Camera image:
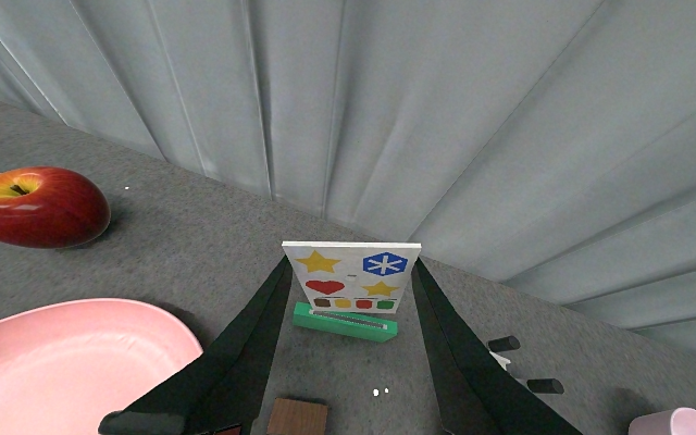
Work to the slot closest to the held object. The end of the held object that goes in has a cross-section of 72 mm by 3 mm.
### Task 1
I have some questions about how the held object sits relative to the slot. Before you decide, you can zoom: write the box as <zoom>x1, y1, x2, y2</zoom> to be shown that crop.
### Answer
<zoom>260, 170, 470, 380</zoom>
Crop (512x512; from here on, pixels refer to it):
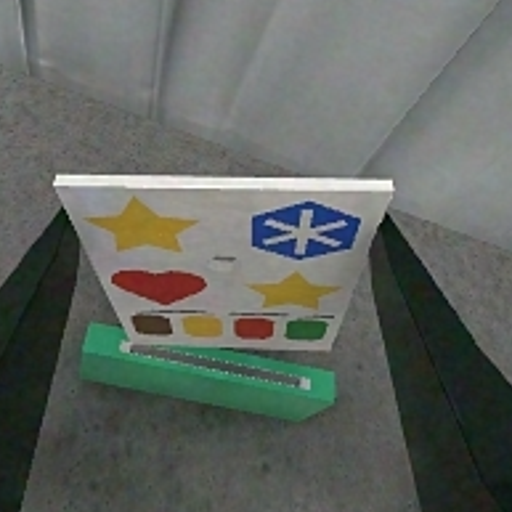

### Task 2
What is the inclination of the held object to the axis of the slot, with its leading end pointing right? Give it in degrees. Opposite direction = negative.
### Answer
15

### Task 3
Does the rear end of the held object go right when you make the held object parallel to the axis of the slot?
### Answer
yes

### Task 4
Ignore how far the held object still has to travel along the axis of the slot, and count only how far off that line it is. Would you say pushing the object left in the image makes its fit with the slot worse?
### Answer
Yes

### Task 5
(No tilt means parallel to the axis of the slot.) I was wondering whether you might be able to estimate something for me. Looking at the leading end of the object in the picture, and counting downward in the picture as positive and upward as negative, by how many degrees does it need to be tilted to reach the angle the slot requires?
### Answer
-2°

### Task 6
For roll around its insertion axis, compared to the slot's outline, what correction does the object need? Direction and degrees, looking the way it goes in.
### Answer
Clockwise 5°

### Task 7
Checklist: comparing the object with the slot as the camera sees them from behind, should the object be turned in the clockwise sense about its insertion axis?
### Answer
Yes

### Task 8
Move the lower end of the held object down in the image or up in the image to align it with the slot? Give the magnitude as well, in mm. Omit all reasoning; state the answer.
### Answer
0 mm

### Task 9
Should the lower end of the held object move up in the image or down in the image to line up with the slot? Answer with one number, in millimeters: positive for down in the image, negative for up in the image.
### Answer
0
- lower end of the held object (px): (229, 343)
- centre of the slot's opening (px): (217, 365)
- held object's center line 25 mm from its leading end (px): (228, 318)
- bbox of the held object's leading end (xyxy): [131, 335, 329, 351]
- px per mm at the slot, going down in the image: 2.6
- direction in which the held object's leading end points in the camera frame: [0.04, 0.66, 0.75]
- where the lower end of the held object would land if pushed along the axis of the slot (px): (210, 366)
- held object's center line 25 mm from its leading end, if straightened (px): (247, 321)
